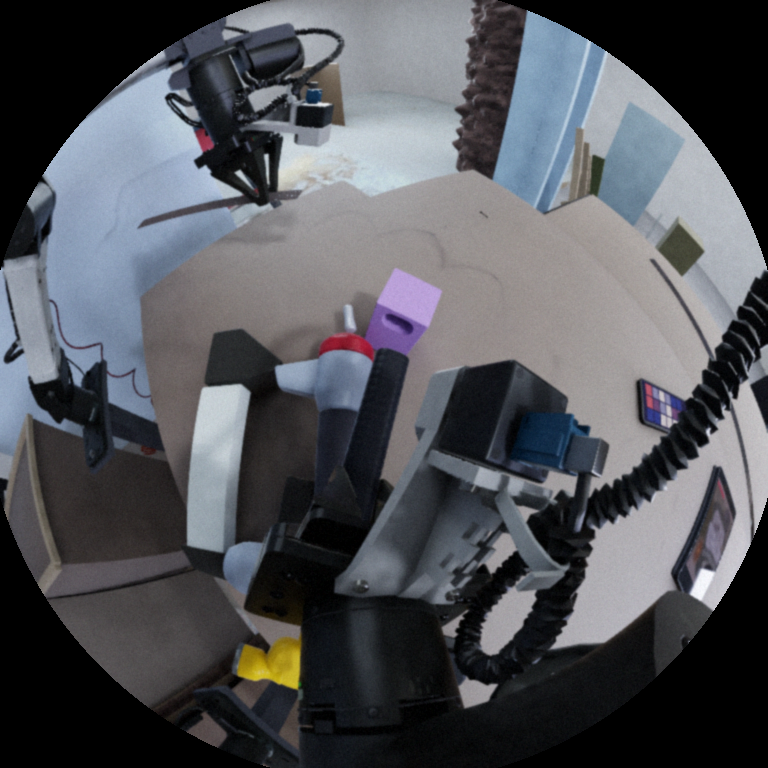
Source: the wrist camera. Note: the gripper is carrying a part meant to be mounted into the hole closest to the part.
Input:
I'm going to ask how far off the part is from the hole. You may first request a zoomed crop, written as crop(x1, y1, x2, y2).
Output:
crop(300, 260, 510, 470)
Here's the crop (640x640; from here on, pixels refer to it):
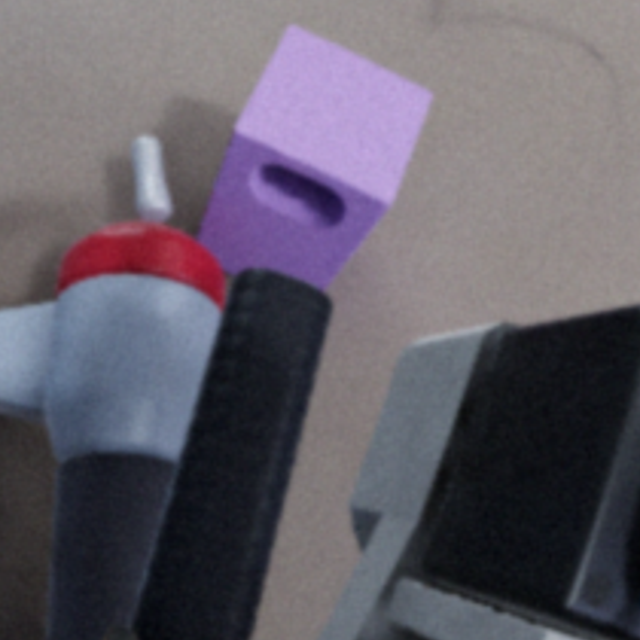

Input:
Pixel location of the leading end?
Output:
(281, 294)

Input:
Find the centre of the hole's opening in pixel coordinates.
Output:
(296, 197)

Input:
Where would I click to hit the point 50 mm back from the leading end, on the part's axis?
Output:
(239, 452)

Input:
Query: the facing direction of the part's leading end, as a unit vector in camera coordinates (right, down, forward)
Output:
[0.23, -0.84, 0.49]

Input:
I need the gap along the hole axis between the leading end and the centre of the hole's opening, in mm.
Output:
37 mm

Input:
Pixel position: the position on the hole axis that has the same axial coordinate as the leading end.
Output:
(252, 295)

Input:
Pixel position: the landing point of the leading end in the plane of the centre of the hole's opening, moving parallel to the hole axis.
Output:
(325, 192)

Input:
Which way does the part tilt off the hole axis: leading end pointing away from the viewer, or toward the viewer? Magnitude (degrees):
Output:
away, 11 degrees

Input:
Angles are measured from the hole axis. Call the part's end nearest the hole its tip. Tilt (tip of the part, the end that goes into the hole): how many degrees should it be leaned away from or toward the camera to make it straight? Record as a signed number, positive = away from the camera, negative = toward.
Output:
-11°

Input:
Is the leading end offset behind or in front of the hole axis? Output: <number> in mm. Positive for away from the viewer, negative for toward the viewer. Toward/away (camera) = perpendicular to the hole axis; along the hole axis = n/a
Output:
-9

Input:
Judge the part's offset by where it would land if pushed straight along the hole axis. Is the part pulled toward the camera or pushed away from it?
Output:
pulled

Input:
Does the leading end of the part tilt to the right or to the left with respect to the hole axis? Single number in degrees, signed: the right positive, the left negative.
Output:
-6

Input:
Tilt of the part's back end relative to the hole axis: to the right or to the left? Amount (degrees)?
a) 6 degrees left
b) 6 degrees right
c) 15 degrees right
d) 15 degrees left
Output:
b
